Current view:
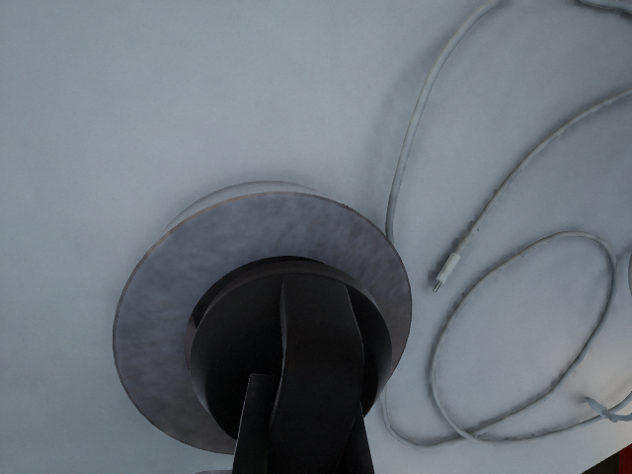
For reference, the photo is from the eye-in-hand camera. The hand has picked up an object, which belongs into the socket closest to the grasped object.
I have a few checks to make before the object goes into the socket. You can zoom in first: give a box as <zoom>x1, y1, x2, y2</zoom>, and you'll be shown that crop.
<zoom>80, 94, 460, 474</zoom>
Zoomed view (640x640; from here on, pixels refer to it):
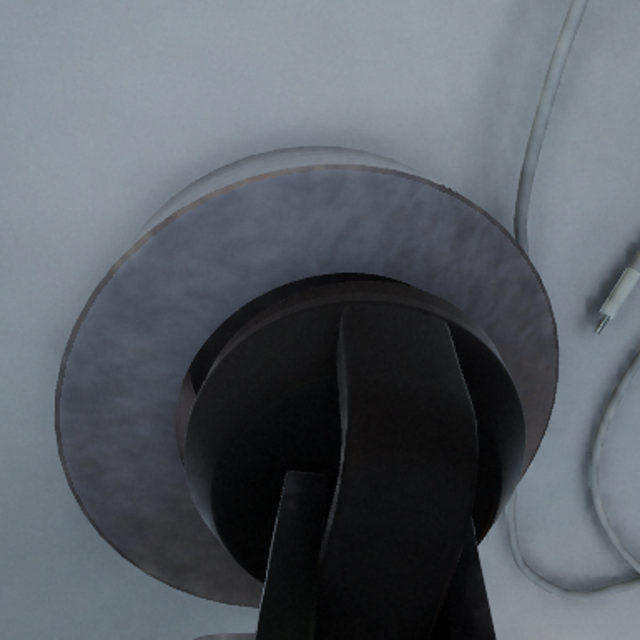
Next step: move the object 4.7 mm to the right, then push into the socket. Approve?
No. That move goes the wrong way. Tilt the object's back end 9° to the right, pivoting on its leading end. Shift the object 4.7 mm to the left. Then push it straight in.
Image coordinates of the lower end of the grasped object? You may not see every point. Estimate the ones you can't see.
[359, 423]
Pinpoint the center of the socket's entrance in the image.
[336, 413]
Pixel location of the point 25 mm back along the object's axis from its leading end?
[361, 499]
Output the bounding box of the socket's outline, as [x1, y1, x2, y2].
[175, 272, 476, 536]
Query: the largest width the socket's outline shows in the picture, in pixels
311 px
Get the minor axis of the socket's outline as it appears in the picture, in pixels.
253 px
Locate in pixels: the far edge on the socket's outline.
[369, 525]
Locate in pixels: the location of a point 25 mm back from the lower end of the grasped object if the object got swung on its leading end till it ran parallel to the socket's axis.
[381, 497]
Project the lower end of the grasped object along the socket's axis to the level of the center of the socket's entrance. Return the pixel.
[354, 407]
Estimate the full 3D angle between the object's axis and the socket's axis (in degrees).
9°
